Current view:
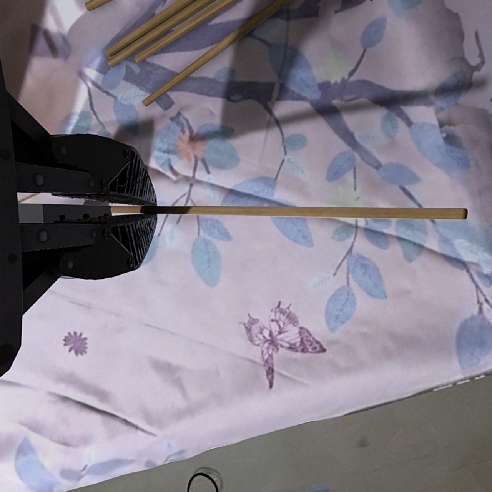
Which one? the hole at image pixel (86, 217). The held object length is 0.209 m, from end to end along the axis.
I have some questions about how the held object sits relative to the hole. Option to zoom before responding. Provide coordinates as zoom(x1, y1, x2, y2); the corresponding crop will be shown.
zoom(70, 170, 170, 270)
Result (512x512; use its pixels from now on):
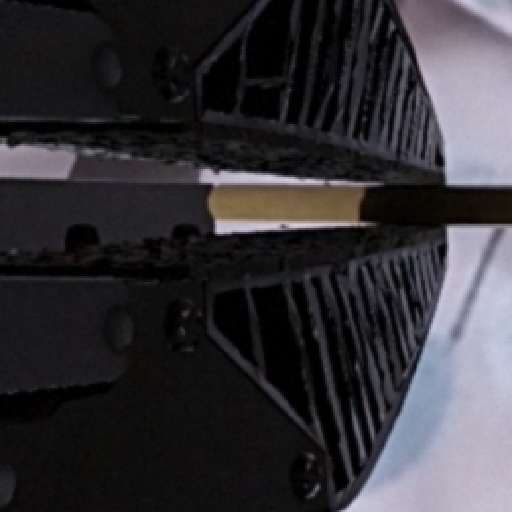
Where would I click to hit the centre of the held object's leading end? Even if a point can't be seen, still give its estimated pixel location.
(217, 203)
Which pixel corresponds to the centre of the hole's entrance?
(83, 245)
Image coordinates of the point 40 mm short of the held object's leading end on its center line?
(481, 206)
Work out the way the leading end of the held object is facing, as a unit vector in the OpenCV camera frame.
[-0.96, -0.04, 0.27]
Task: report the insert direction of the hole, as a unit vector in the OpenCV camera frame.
[-0.94, -0.05, 0.33]
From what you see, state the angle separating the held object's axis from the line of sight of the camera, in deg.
50°
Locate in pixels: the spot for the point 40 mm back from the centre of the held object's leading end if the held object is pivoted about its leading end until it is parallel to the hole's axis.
(471, 207)
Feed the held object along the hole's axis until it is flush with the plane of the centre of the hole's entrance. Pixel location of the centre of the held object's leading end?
(43, 199)
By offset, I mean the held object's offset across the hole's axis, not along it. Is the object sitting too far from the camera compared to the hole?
No
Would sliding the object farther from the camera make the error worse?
No
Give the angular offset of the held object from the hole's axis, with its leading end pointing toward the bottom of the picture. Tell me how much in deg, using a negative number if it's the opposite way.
0
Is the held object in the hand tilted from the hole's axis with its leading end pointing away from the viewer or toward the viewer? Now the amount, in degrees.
toward, 3°
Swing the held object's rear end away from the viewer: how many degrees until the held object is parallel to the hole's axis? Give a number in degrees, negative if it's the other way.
-3
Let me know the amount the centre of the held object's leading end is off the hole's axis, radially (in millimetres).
9 mm
